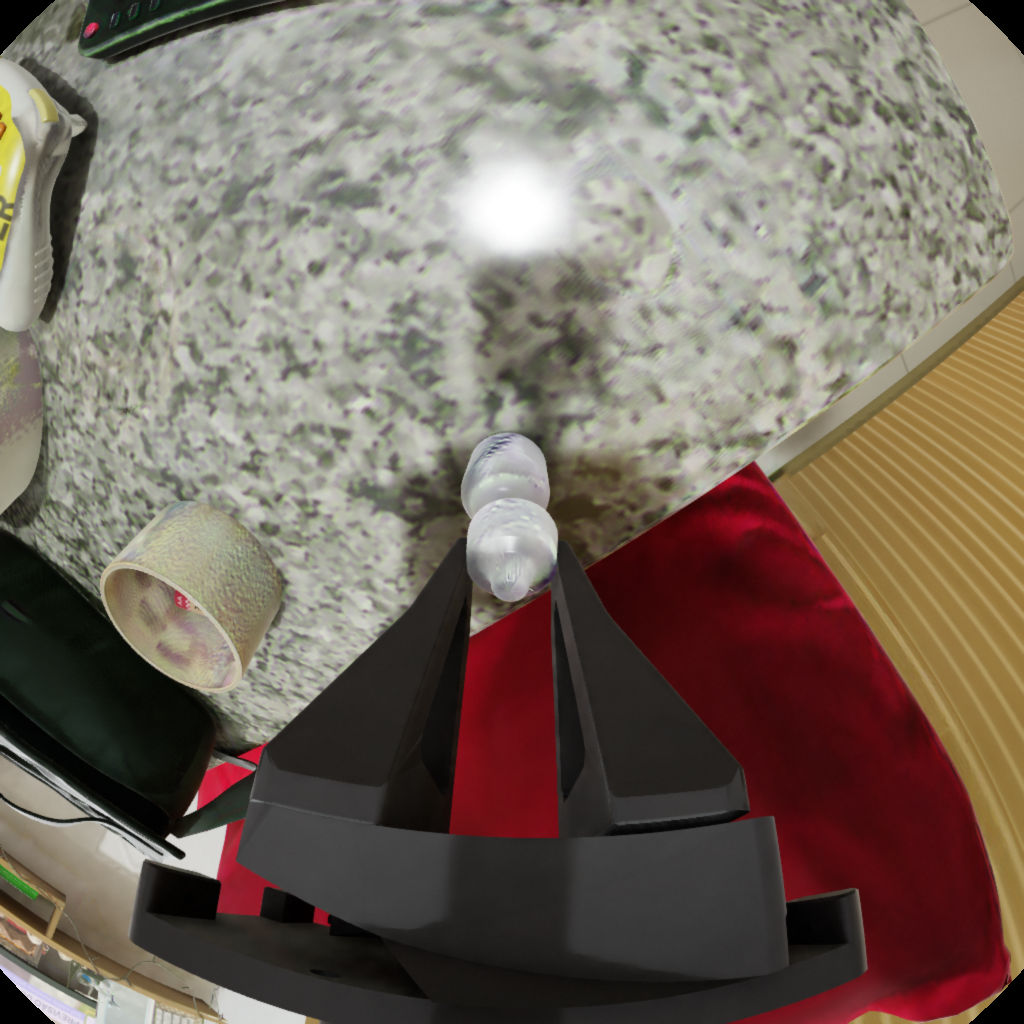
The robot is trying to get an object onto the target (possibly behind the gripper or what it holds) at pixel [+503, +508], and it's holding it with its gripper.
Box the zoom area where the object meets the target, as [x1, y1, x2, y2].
[410, 370, 680, 640]
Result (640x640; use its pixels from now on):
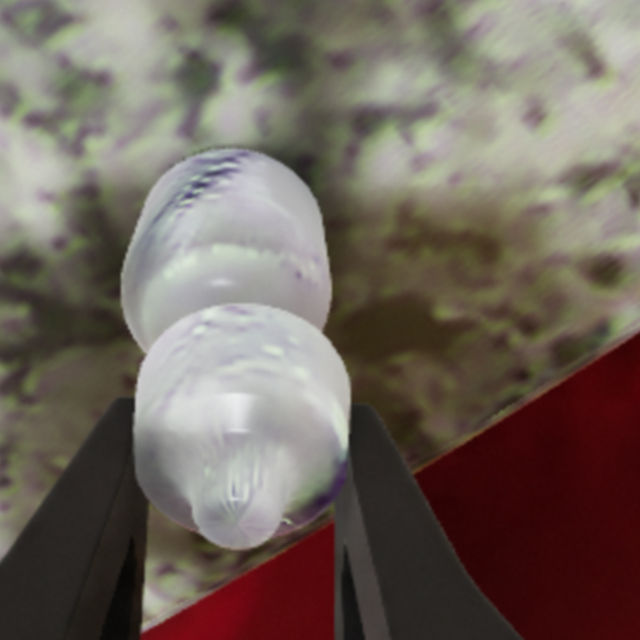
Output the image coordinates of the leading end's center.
[244, 387]
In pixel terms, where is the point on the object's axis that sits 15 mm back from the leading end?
[239, 481]
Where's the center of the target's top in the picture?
[222, 329]
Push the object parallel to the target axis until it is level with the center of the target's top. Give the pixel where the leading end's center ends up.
[251, 267]
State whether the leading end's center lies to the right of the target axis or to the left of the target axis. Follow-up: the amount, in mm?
3 mm right
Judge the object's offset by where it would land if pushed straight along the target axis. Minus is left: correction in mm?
-3 mm
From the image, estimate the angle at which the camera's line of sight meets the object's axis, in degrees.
38
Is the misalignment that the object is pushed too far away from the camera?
No
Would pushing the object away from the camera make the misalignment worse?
No
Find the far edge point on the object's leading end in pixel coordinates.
[236, 465]
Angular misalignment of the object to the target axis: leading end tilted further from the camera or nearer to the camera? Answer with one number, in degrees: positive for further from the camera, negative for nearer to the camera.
-3
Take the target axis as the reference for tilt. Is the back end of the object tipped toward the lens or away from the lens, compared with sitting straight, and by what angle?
Away from the lens, 3°
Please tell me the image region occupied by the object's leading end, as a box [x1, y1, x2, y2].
[139, 299, 349, 465]
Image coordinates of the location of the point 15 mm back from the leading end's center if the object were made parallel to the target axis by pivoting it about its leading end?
[238, 475]
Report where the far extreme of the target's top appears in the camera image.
[218, 382]
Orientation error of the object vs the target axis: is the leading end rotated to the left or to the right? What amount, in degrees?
0°
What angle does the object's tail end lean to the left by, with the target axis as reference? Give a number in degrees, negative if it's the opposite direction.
0
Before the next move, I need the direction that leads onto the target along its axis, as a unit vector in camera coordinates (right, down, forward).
[0.04, -0.53, 0.84]
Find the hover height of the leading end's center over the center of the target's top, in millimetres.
27
